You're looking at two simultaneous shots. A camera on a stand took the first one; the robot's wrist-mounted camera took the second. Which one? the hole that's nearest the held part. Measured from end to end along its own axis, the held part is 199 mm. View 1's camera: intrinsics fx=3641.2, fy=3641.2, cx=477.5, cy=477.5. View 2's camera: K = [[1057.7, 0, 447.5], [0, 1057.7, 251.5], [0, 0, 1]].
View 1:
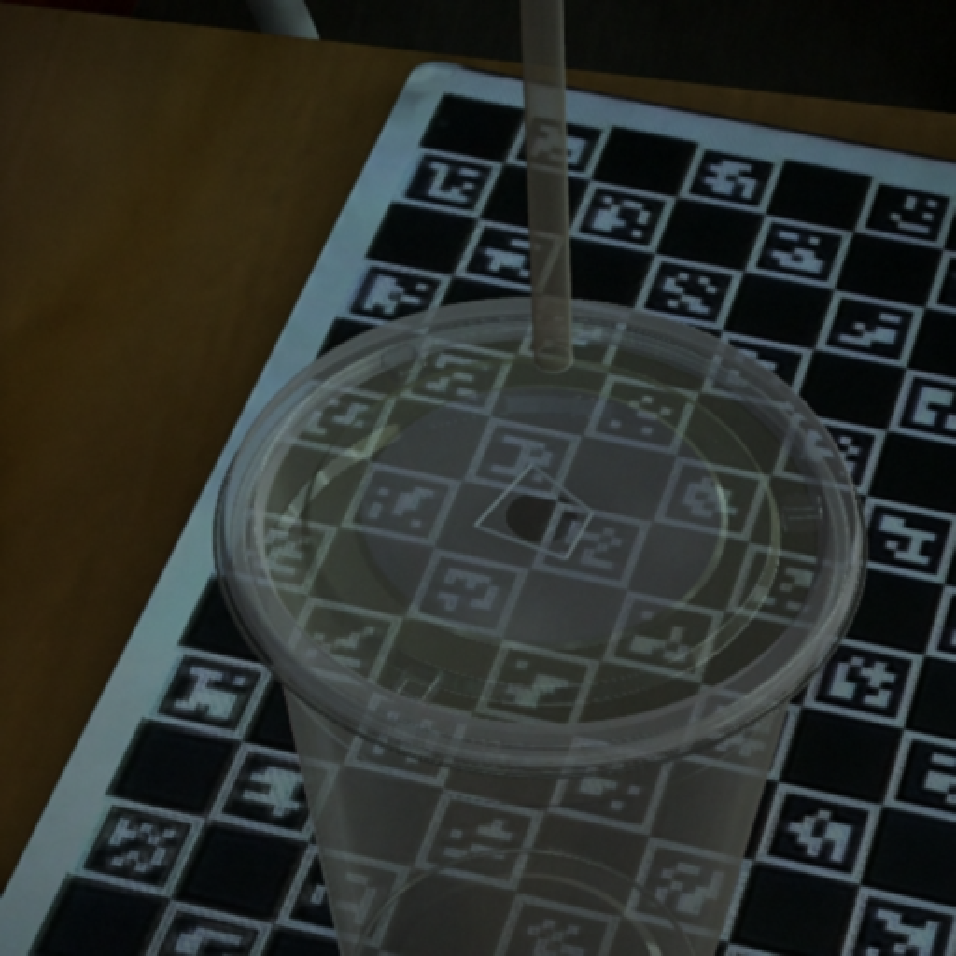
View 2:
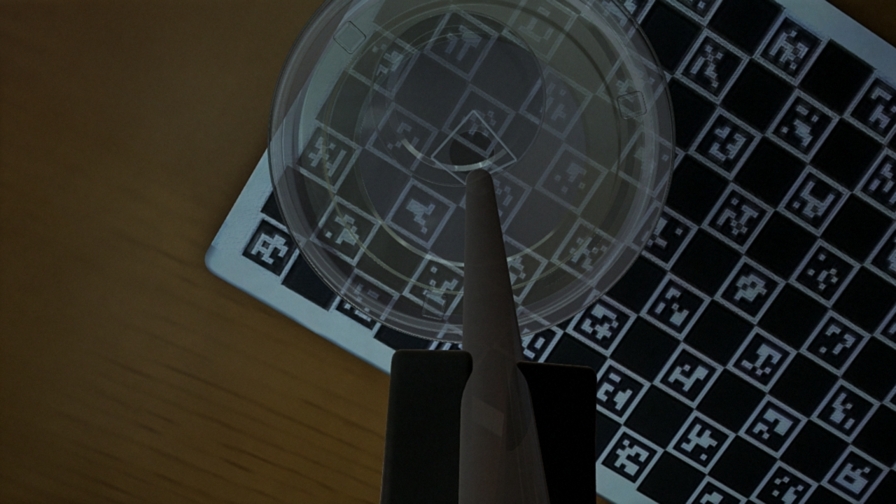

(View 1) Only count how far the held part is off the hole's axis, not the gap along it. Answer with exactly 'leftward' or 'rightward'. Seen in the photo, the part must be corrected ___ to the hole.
leftward
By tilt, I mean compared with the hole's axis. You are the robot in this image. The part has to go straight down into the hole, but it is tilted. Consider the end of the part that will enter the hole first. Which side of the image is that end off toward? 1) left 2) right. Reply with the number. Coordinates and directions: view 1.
2
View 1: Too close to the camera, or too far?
Too far.
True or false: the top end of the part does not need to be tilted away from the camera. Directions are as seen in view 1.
False
